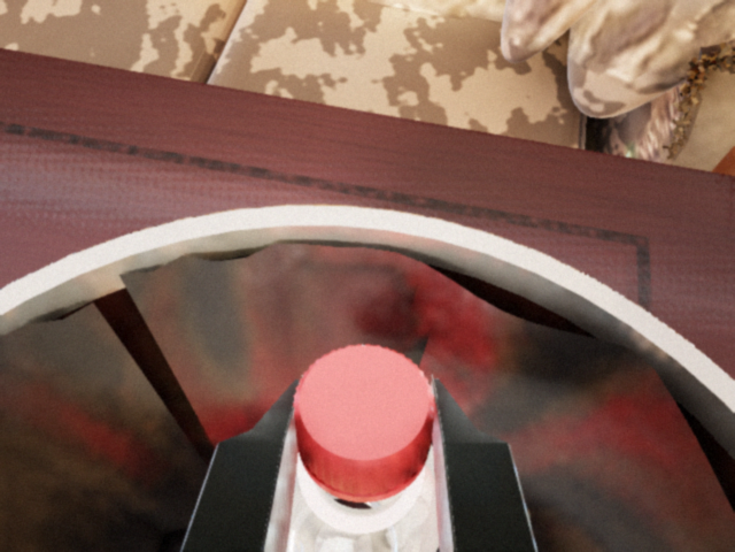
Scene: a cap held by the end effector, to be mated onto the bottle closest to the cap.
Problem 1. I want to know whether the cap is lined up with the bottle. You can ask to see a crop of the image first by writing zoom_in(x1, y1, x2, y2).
zoom_in(260, 292, 520, 552)
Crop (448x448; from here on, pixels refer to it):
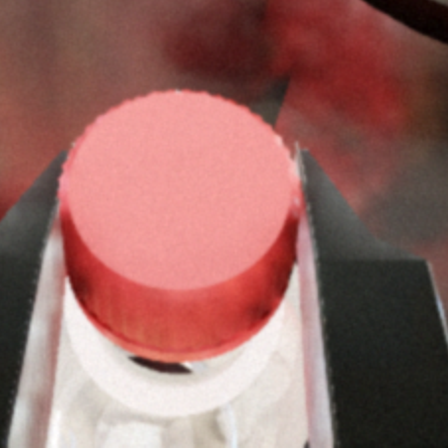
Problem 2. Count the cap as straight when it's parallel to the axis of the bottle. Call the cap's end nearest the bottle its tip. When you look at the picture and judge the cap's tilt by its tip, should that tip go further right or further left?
The tip should go further left.
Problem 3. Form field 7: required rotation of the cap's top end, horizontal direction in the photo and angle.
Right, 3°
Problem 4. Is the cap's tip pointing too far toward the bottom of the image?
Yes
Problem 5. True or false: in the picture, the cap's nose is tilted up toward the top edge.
False
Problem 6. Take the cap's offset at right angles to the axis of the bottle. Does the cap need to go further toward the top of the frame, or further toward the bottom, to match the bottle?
Further toward the bottom
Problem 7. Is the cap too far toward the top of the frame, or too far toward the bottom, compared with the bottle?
Too far toward the top
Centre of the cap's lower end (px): (179, 250)
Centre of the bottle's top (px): (174, 296)
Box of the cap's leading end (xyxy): [66, 152, 293, 363]
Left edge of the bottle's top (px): (63, 294)
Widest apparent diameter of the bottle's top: 226 px
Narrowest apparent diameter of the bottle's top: 219 px
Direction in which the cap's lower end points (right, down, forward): [0.00, 0.65, 0.76]
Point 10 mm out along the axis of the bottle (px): (178, 279)
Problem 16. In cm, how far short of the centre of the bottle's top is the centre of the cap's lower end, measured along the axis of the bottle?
Unclear from nearly end-on: roughly 0.60 to 2.40 cm. A side view would help.
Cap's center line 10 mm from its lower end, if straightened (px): (183, 229)
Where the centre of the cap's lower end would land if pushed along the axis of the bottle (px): (173, 280)
